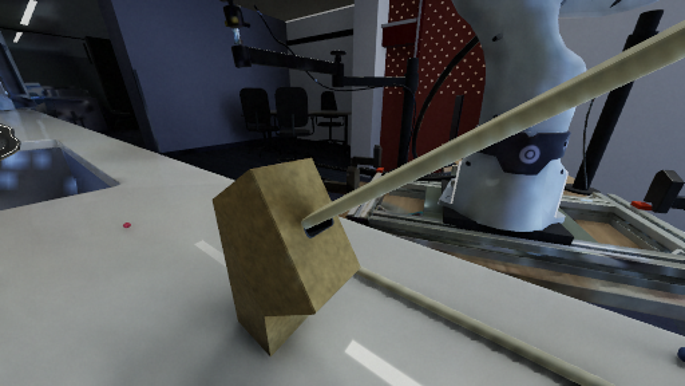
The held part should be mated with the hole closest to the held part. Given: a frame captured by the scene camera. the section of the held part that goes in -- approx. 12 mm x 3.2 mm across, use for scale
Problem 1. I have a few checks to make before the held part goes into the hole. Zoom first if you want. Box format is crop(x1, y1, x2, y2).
crop(240, 100, 430, 290)
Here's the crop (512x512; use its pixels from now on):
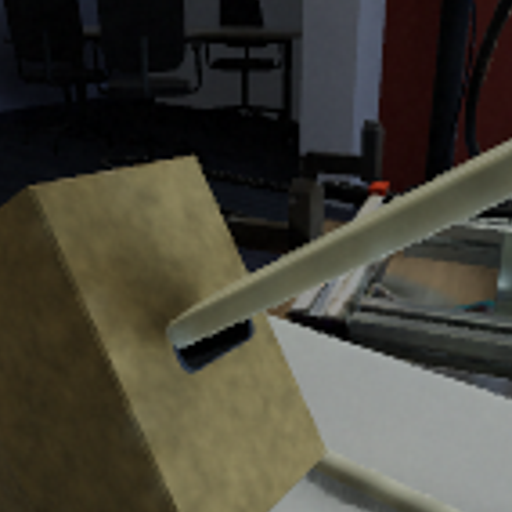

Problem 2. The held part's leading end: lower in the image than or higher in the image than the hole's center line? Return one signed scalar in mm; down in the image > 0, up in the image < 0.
-2.7

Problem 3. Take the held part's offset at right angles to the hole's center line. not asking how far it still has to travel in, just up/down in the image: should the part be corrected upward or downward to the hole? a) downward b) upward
a

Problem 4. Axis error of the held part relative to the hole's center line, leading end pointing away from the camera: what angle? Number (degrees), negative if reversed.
7

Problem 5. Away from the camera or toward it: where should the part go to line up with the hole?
Away from it

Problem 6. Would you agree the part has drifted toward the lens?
Yes

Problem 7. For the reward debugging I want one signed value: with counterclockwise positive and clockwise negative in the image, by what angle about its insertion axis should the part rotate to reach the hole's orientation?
-6°

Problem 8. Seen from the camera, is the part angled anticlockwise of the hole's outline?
Yes
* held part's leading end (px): (192,322)
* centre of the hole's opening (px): (216,335)
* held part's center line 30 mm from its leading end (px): (378,233)
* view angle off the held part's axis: 37°
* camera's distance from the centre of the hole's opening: 8.3 cm
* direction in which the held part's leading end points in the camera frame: [-0.65, 0.34, 0.68]
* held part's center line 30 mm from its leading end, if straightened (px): (399,235)
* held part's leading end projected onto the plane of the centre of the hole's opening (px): (181,326)
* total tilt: 7°
